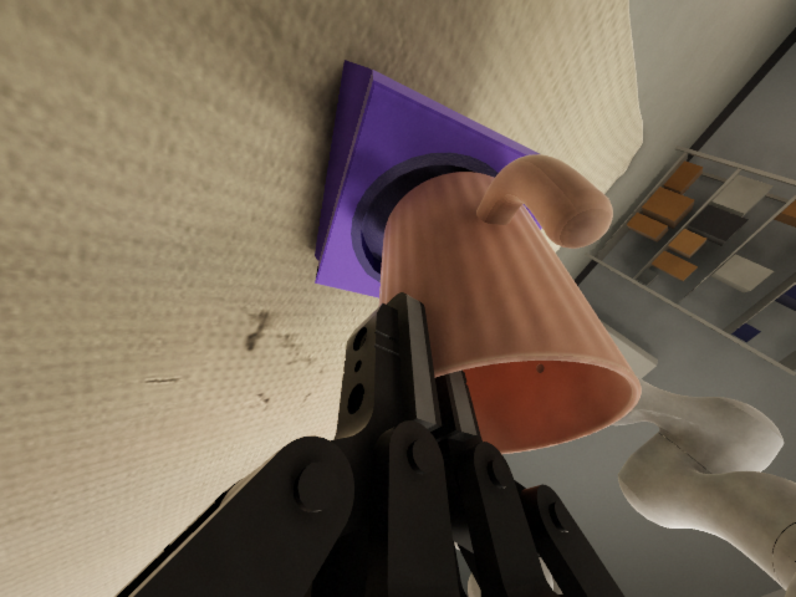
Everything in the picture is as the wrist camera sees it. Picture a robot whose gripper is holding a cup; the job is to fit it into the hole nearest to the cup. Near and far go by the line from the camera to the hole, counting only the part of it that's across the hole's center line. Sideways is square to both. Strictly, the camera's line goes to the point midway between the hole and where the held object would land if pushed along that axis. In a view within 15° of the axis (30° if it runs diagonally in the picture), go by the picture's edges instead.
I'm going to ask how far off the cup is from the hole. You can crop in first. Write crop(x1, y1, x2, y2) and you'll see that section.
crop(210, 40, 700, 530)
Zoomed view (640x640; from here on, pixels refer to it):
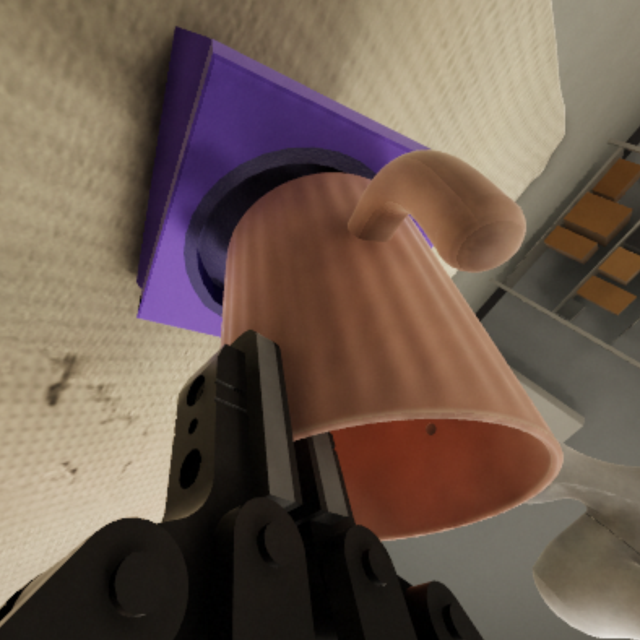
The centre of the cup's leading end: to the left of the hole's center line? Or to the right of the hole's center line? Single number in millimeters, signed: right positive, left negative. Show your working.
Leading end at (316, 259), hole at (290, 259)
Gap along the axis ≈ 5.7 mm
Pushed straight in, it lands at (313, 252)
Its miss has a component of 24.4 px right
Scale that way ≈ 2.38 px/mm
Offset = 24.4 / 2.38 = 10.3 mm
Answer: 10.3
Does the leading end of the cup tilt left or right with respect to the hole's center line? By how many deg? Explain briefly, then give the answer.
Leading end at (316, 259)
50 mm back along its center line: (338, 351)
If it were straight, that would be at (347, 349)
The difference has a component of 9.1 px left
At about 3.15 px/mm, that's 9.1 / 3.15 = 2.9 mm
Its tail end leans asin(2.9 / 50) = 3° that way, so its leading end points right
Answer: right, 3°
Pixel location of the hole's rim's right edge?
(385, 226)
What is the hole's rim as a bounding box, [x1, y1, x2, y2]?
[197, 163, 385, 324]
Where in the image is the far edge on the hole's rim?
(310, 320)
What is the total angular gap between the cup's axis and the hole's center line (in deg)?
3°
